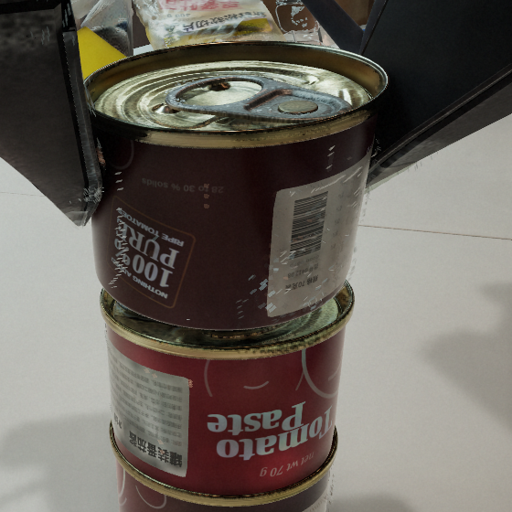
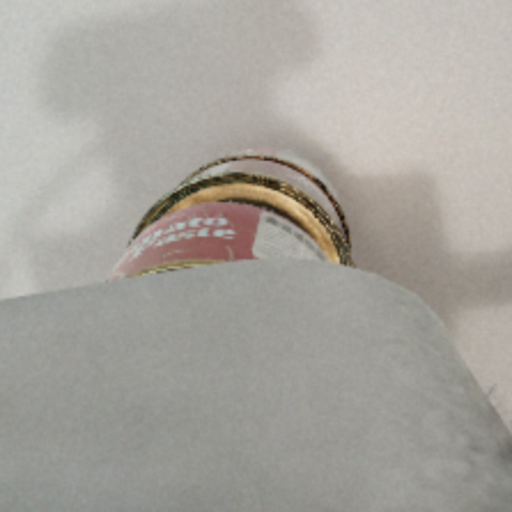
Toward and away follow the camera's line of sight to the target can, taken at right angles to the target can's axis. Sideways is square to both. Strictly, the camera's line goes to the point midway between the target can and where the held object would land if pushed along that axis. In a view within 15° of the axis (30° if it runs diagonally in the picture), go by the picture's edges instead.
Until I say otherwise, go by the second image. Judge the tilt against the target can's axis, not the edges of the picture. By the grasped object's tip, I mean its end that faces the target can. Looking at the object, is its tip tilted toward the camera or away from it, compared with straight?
toward
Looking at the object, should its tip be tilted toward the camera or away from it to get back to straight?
away
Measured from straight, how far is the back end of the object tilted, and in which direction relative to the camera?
7°, away from the camera
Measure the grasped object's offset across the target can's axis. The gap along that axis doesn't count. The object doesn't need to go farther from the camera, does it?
No, it doesn't.
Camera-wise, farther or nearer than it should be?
Farther
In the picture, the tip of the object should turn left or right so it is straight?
right
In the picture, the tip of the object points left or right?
left
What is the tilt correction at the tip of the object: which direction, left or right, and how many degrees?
Right, 4°
